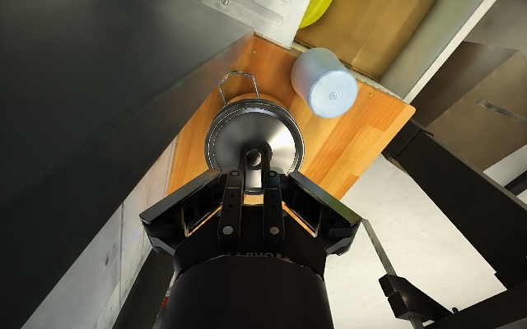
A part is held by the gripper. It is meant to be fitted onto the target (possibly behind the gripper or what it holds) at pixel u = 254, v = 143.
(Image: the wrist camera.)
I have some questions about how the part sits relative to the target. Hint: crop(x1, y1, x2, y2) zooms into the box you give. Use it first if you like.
crop(160, 40, 350, 230)
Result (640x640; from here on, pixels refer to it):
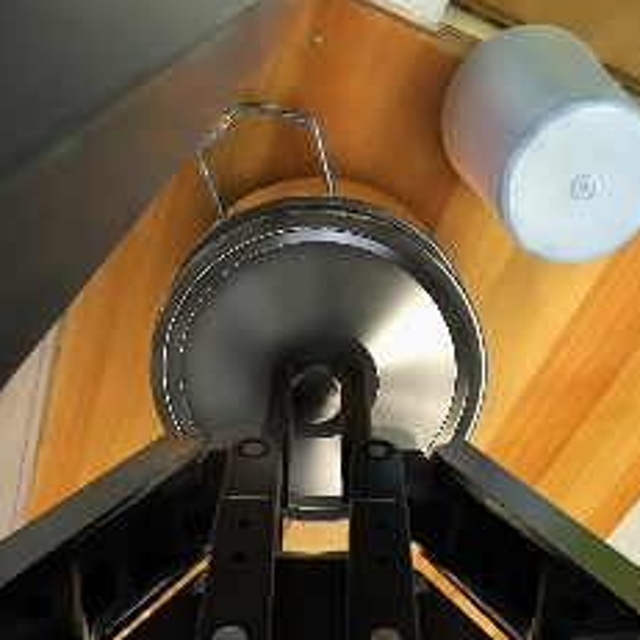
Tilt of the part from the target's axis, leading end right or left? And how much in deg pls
1° right
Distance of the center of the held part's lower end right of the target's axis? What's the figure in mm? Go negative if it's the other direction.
0.5
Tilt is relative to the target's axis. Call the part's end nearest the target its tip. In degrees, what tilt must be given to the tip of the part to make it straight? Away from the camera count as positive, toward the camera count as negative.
-10°
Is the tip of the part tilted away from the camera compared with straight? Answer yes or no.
yes
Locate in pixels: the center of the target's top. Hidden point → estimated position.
(318, 347)
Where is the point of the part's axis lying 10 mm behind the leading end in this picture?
(318, 392)
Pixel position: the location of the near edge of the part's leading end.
(325, 209)
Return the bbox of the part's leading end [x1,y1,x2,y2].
[152, 209, 484, 517]
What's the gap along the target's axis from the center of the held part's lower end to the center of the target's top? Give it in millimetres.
17.7 mm
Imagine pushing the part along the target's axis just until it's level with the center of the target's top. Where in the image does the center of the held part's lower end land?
(319, 348)
